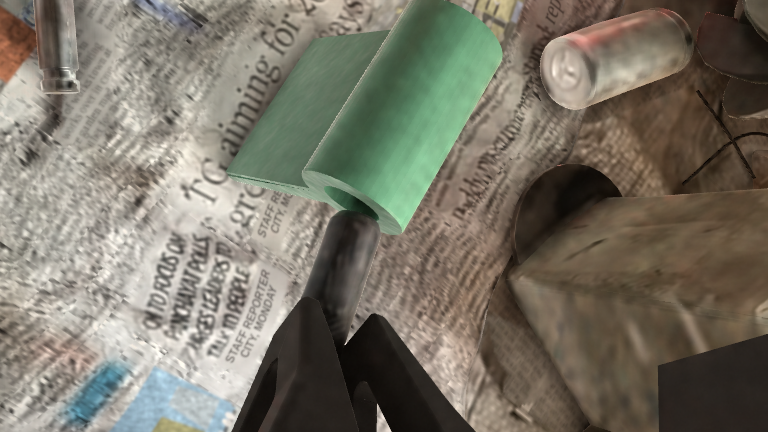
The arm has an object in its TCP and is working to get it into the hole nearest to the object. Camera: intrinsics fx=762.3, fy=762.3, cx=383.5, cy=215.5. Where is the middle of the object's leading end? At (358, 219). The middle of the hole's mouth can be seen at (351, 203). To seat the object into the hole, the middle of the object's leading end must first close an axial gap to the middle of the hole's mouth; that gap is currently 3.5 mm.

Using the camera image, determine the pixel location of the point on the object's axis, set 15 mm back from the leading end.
(338, 277)

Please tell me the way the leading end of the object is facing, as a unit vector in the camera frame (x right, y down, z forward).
[0.30, -0.88, 0.36]

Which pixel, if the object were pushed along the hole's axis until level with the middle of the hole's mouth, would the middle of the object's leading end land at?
(365, 206)

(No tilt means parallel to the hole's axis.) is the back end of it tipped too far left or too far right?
right

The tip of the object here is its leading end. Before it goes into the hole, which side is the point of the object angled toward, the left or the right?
It's angled toward the left.

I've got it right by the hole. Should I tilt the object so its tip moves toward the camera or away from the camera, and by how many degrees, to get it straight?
Tip toward the camera, 8°

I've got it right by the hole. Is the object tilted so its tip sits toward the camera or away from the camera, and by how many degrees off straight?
Tip away from the camera, 8°

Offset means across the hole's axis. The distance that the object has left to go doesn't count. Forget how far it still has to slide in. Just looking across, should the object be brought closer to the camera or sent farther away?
farther away

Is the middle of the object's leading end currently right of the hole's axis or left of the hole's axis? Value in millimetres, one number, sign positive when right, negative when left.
3.3

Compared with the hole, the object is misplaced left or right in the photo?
Right
